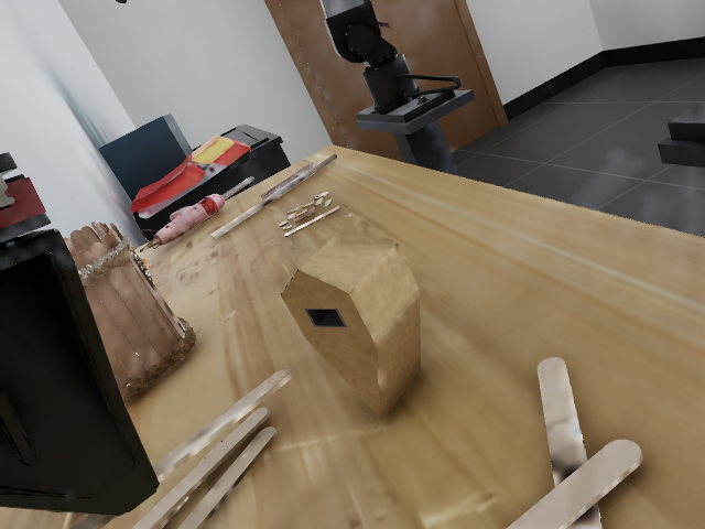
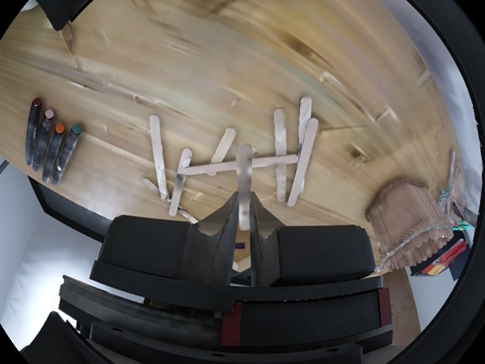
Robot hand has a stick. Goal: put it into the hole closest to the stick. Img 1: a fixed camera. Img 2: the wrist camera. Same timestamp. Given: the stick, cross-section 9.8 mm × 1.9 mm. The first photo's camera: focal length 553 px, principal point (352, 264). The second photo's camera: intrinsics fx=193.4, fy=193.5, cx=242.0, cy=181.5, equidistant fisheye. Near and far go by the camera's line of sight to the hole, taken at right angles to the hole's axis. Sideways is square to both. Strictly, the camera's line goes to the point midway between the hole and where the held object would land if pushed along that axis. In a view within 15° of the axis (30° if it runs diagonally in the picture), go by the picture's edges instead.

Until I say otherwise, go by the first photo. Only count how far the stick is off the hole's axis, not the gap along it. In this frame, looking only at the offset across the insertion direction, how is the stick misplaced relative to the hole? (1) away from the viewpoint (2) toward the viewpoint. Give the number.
1

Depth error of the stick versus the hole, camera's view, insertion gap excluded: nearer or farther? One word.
farther

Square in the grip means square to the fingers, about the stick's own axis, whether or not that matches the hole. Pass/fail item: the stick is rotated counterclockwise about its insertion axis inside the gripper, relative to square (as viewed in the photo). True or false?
True

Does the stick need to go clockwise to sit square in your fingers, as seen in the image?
Yes

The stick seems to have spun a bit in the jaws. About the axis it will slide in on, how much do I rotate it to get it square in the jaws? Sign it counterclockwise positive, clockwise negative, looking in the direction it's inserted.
-7.7°

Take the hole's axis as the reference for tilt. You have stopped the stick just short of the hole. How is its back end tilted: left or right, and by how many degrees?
Left, 8.3°

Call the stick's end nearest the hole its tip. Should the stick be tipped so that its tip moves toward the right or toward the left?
Its tip should move toward the left.

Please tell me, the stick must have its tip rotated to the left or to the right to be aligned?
To the left.
